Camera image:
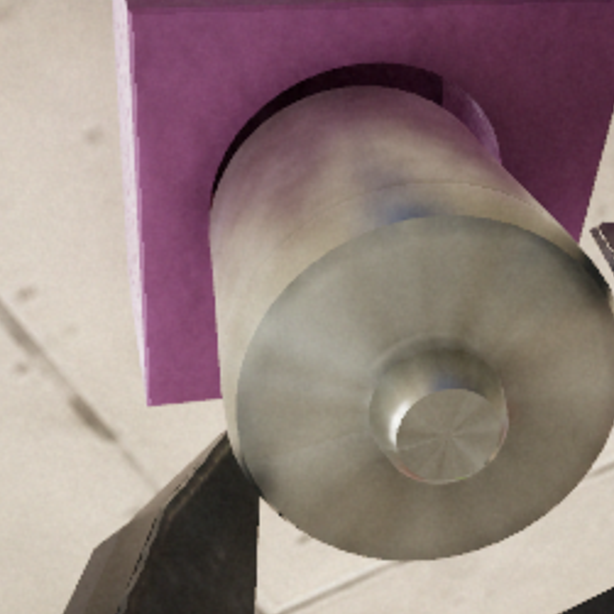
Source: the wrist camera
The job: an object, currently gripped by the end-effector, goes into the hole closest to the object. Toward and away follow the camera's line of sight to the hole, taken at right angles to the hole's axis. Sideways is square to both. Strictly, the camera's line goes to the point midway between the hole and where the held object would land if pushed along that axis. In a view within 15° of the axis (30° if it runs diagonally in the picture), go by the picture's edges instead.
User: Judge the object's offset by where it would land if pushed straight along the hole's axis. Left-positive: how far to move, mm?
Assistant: -2.7 mm

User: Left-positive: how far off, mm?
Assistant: 2.7 mm

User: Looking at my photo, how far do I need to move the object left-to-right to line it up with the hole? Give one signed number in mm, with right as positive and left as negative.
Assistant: +2.7 mm

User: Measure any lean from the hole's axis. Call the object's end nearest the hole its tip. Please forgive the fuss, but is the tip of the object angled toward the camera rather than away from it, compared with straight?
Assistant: No

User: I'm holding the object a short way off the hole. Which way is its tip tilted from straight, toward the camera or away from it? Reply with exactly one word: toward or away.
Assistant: away

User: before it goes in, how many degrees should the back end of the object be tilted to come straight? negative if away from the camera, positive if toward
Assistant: -15°
